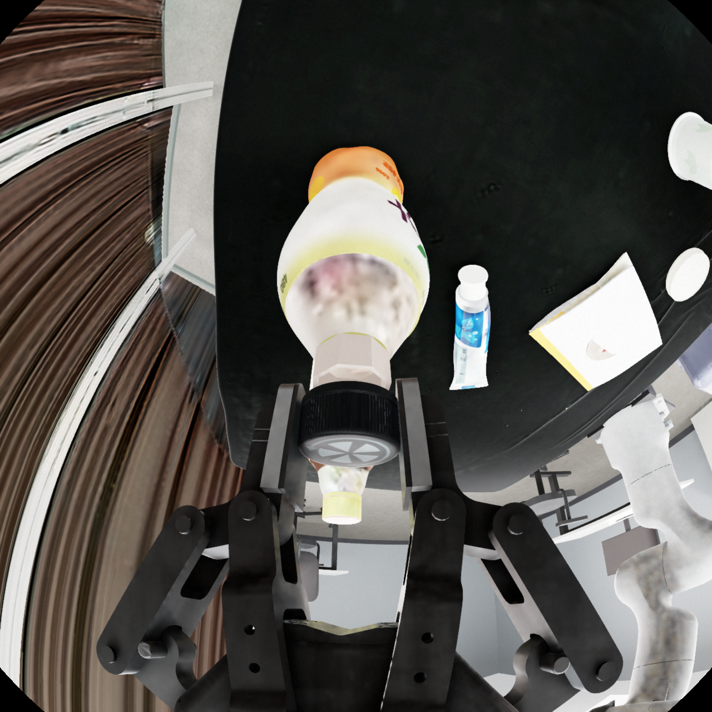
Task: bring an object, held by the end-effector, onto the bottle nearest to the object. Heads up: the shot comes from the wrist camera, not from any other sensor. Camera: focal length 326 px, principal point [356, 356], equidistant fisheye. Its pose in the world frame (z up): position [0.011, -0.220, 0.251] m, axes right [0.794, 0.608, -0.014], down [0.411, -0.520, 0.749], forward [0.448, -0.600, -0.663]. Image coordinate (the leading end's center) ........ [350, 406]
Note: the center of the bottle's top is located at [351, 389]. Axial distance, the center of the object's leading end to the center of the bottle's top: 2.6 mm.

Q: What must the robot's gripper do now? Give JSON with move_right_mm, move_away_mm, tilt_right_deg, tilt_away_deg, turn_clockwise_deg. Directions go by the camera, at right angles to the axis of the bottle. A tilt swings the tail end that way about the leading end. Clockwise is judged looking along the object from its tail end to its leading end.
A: {"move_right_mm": 0.2, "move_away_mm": -6.1, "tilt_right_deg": 0, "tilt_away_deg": -4, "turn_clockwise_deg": 0}
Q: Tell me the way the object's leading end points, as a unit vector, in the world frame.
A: [-0.05, 0.06, -1.00]
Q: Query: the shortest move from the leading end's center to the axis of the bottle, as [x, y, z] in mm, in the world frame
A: [-3.4, 5.0, 0.0]
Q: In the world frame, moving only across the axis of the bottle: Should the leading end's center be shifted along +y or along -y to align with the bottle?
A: +y
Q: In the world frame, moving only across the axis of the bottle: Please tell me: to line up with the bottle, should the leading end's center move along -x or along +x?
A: -x
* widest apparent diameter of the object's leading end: 97 px
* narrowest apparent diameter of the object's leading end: 47 px
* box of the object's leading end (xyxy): [301, 380, 398, 426]
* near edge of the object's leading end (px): [350, 380]
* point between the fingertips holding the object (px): [350, 412]
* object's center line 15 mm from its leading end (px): [349, 449]
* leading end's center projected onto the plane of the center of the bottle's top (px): [350, 400]
